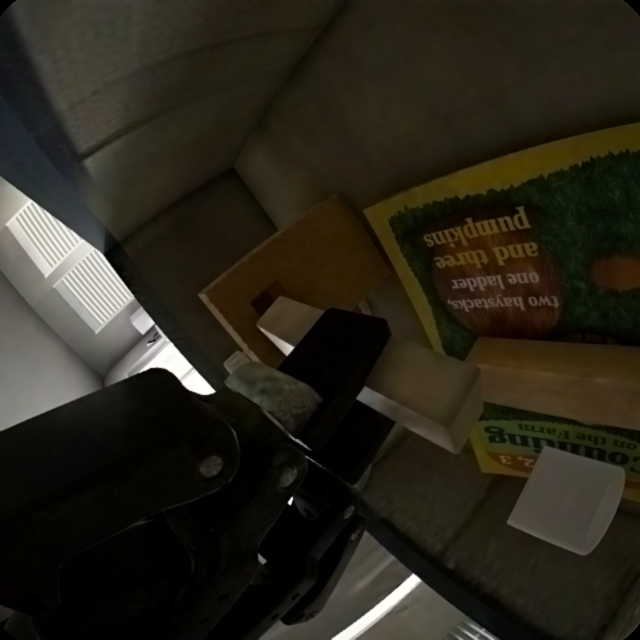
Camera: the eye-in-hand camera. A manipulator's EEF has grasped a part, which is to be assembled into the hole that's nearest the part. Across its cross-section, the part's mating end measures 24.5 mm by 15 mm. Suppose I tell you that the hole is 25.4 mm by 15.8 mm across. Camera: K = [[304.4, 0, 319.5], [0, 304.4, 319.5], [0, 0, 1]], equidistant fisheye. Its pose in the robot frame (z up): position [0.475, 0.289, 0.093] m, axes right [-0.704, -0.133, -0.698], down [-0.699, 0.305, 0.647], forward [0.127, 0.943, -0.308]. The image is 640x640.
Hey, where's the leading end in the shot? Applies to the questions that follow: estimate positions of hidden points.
[284, 328]

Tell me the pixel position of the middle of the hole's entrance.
[281, 313]

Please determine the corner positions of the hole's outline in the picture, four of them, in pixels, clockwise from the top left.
[249, 302], [277, 278], [310, 323], [285, 347]

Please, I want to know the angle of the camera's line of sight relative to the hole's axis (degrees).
20

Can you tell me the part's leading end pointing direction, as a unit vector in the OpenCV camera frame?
[-0.65, -0.26, 0.71]

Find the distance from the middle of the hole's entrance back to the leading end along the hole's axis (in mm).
11

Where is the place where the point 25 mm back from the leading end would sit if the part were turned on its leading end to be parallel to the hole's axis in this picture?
[312, 336]

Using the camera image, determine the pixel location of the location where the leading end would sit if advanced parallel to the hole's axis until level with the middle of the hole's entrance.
[275, 325]

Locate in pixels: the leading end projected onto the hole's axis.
[290, 315]

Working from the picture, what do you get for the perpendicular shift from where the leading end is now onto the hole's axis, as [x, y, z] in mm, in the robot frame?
[2.2, -1.2, -5.2]

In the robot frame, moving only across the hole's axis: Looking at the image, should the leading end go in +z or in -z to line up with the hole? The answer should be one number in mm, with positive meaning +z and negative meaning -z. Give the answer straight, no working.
-5

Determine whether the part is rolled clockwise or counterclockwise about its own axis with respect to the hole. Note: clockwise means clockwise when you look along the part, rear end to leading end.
counterclockwise

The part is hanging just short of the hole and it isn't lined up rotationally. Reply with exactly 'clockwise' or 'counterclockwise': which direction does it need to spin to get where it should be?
clockwise

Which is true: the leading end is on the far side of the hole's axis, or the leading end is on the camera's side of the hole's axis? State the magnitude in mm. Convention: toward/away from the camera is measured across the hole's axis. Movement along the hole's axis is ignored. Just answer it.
1 mm to the camera's side

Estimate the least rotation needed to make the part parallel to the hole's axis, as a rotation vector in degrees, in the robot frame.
[-3, 2, 18]

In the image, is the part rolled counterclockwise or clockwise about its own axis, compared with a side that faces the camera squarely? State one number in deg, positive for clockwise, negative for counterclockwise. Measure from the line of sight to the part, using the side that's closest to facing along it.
+17

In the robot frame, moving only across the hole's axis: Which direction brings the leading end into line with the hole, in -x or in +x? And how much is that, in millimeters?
2 mm +x

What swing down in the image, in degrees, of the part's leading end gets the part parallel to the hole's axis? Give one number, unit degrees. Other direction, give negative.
+8

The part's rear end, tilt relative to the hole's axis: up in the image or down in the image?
down

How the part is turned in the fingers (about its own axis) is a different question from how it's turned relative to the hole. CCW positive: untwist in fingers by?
-6°

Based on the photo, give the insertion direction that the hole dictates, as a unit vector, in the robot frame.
[0.49, 0.87, 0.00]

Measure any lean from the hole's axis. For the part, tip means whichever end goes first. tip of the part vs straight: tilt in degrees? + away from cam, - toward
-17°

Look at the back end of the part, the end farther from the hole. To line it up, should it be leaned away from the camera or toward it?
Toward it
